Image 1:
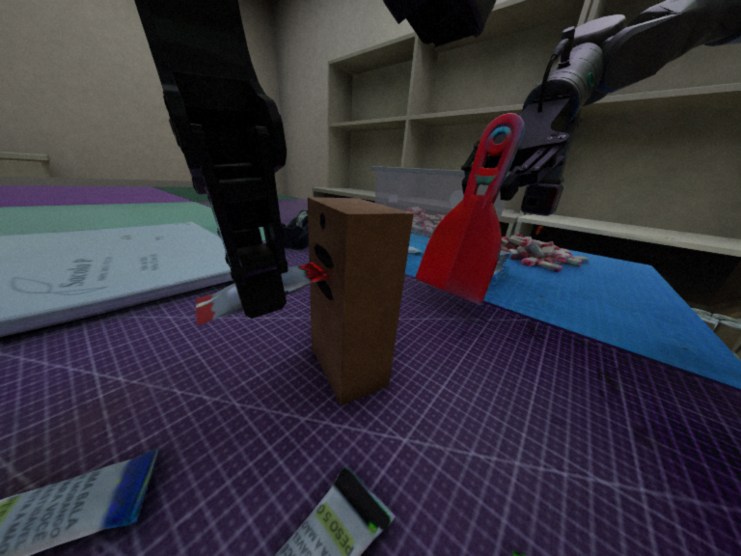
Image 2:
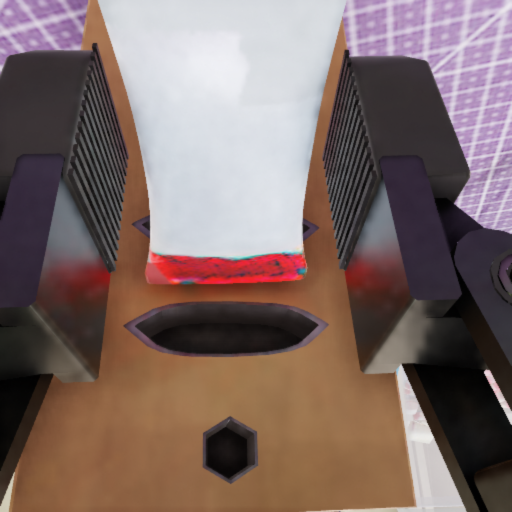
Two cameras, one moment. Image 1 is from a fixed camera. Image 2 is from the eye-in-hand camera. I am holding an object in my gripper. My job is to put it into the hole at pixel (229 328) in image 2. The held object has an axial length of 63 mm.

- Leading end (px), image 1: (320, 269)
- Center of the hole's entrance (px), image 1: (322, 255)
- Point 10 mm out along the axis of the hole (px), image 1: (305, 257)
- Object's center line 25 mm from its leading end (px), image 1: (277, 284)
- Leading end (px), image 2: (226, 281)
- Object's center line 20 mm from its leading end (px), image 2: (225, 205)
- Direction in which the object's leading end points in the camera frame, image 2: [-0.04, 0.58, 0.81]
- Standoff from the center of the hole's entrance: 1.3 mm
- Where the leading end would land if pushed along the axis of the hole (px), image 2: (226, 283)
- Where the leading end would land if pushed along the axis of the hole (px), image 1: (323, 268)
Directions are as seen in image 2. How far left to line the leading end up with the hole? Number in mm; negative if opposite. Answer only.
-2.0
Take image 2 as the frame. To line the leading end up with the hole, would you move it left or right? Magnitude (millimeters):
2.0 mm right
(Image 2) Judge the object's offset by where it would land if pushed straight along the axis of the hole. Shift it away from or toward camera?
Toward
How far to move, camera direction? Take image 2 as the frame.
7.9 mm toward the camera.
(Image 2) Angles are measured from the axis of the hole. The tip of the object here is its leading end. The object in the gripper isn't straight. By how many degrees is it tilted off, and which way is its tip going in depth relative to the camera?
10°, tip toward the camera
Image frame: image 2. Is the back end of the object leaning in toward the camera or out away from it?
away
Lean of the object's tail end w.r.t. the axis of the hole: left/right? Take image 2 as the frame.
Left
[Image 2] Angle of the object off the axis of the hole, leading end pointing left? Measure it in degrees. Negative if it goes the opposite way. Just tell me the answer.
-6
